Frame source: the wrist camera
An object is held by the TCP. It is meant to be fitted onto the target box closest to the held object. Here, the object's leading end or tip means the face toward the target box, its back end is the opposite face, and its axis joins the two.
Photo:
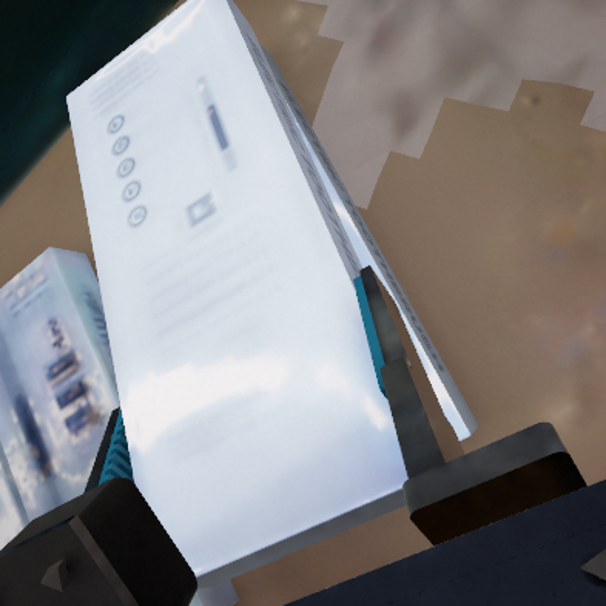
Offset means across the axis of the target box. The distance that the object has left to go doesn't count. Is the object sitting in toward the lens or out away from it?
in
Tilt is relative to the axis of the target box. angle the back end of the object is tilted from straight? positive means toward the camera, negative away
-9°
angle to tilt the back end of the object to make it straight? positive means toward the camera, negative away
+9°
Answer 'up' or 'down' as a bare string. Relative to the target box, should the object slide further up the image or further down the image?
up
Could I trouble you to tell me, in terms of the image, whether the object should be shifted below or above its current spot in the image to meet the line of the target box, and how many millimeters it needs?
Above, 1.7 mm
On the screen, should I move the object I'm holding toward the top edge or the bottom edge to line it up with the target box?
top
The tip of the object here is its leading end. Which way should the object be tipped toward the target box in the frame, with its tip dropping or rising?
rising
